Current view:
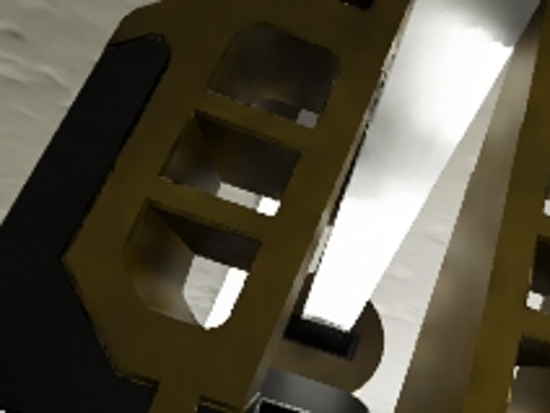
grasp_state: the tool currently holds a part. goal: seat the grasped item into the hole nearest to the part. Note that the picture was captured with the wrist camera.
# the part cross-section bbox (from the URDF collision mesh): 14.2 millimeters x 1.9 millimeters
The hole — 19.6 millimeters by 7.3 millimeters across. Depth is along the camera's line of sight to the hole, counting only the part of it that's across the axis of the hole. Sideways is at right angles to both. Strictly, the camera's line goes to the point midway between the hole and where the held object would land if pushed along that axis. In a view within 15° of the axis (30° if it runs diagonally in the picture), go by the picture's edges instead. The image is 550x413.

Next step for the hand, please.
Swing the part's rear end 6° farther from the camera, pivoting on its leading end. Then guide it straight in.
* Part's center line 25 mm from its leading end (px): (336, 299)
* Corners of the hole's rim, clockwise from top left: (289, 313), (353, 334), (347, 357), (282, 336)
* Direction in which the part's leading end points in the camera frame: [-0.21, 0.23, 0.95]
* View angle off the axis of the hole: 19°
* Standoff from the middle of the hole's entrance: 8.6 mm
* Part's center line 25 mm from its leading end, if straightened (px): (340, 291)
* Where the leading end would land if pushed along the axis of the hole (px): (321, 330)
